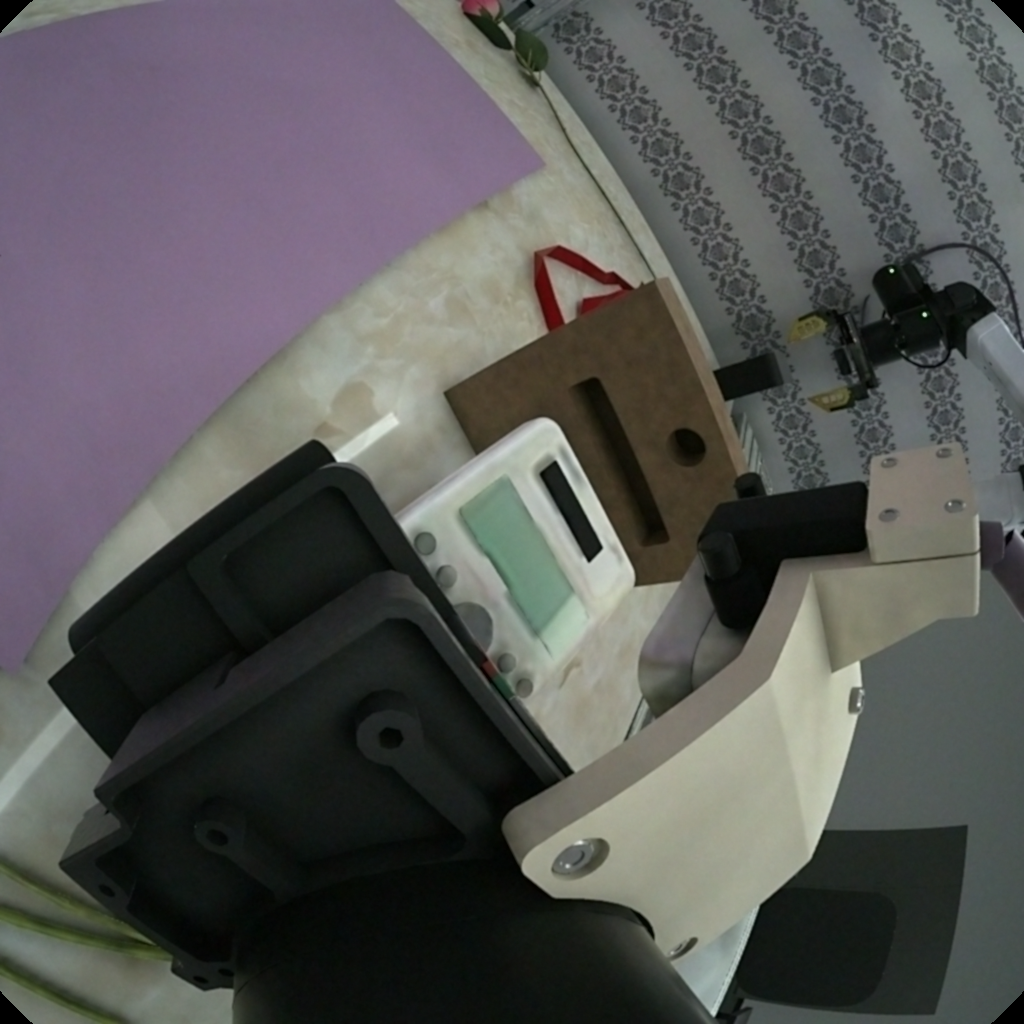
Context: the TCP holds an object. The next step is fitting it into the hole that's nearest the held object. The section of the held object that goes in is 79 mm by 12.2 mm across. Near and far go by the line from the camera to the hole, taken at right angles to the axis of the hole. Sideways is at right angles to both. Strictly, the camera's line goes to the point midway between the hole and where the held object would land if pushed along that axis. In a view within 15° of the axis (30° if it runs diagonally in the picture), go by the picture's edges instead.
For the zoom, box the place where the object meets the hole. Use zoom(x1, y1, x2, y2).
zoom(410, 310, 810, 710)
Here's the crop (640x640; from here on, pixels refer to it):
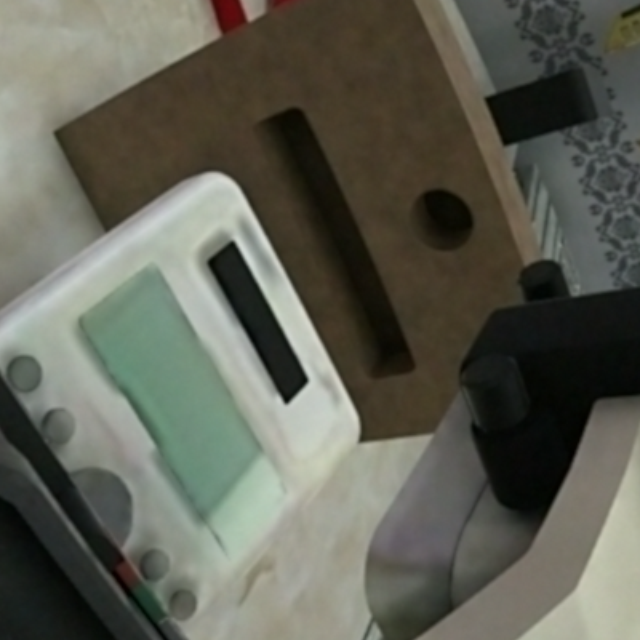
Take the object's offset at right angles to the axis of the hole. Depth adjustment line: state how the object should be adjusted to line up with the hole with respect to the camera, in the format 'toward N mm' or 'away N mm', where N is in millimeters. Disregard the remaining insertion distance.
away 2.1 mm
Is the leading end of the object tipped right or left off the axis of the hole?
Right
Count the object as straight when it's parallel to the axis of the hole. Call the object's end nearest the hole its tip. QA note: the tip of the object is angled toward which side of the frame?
Right
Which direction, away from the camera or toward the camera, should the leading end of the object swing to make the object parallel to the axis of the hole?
Away
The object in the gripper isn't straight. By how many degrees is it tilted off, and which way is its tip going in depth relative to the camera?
14°, tip toward the camera
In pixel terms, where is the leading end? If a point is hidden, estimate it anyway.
(289, 307)
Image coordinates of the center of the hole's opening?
(338, 250)
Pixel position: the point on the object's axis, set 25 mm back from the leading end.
(224, 367)
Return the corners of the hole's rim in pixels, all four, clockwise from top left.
(249, 125), (300, 102), (419, 371), (368, 380)
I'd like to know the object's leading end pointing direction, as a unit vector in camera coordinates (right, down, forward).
[0.67, -0.55, 0.50]
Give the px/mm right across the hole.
3.5
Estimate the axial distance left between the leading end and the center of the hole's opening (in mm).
37.2
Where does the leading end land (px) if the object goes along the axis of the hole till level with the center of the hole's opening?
(344, 246)
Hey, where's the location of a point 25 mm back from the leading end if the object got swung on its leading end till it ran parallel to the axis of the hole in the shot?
(241, 360)
